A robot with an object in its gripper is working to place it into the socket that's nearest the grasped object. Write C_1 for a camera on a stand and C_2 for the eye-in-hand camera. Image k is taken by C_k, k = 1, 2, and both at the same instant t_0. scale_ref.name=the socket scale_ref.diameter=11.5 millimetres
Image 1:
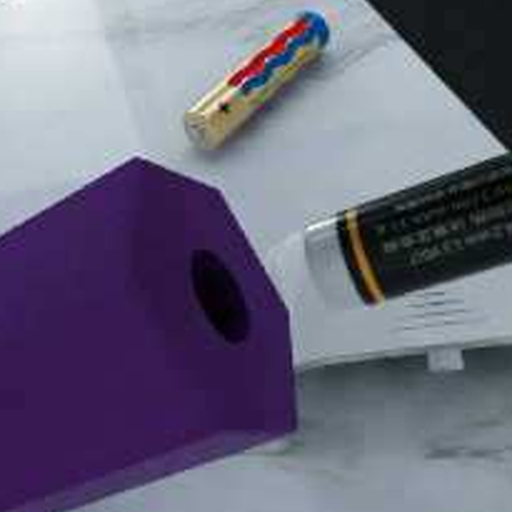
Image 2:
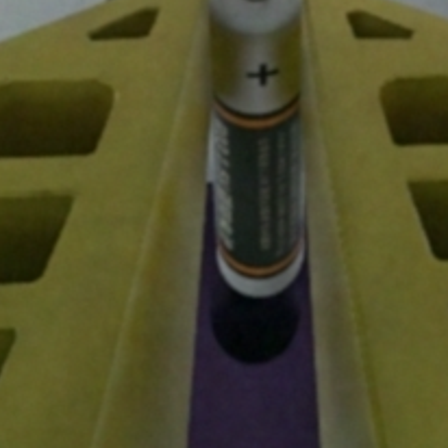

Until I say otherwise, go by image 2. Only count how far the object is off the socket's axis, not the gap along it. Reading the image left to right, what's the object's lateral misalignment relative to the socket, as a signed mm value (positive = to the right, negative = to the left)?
+0.8 mm

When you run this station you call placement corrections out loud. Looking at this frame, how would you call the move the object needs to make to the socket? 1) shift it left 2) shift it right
1

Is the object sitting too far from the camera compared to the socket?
Yes

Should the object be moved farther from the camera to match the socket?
No

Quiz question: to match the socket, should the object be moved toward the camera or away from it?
Toward it

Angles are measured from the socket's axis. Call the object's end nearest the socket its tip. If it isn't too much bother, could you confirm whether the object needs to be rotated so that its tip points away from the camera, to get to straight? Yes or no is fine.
Yes
